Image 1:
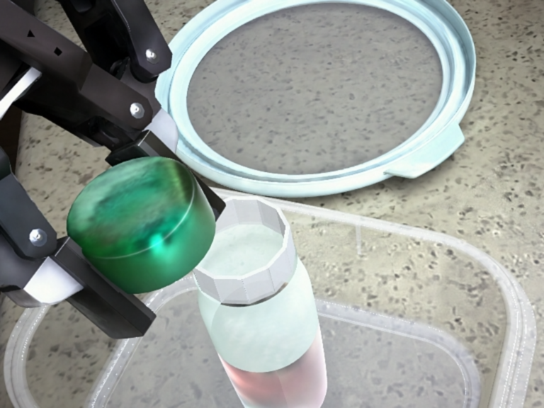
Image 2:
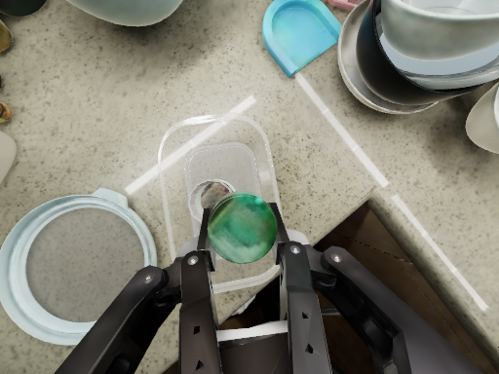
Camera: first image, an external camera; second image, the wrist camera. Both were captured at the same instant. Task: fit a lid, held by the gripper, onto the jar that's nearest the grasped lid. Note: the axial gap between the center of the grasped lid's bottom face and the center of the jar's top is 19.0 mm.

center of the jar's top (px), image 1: (236,236)
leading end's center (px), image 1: (152,240)
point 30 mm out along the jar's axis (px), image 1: (218,175)
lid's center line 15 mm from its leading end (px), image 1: (133,208)
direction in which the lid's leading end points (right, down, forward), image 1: [0.27, 0.66, 0.70]
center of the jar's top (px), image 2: (211,202)
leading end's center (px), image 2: (241,221)
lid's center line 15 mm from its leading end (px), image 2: (242,228)
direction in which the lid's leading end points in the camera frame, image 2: [-0.08, -0.08, 0.99]
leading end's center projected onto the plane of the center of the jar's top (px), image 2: (241,217)
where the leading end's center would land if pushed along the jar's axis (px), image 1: (167,276)
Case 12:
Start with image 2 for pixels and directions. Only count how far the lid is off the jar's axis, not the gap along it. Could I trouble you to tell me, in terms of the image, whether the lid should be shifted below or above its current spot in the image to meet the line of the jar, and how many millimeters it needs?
Above, 12.2 mm
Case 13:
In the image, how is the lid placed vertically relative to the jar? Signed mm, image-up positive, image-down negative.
-12.2 mm
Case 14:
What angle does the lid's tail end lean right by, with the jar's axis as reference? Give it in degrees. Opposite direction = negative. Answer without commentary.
+2
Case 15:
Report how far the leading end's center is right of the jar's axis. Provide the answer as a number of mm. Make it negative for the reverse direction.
+23.8
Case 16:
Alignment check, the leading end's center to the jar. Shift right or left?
left
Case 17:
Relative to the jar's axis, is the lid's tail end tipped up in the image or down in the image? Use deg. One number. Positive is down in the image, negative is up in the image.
+7
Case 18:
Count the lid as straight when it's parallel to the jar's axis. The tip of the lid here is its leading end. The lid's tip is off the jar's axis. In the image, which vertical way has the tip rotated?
Up
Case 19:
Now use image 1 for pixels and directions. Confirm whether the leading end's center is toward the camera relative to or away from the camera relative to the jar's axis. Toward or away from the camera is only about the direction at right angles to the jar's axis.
toward
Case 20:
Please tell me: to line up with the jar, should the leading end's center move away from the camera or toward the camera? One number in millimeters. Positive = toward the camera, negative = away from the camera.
-6.2
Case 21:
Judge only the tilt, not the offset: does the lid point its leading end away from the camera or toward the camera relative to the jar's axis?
toward
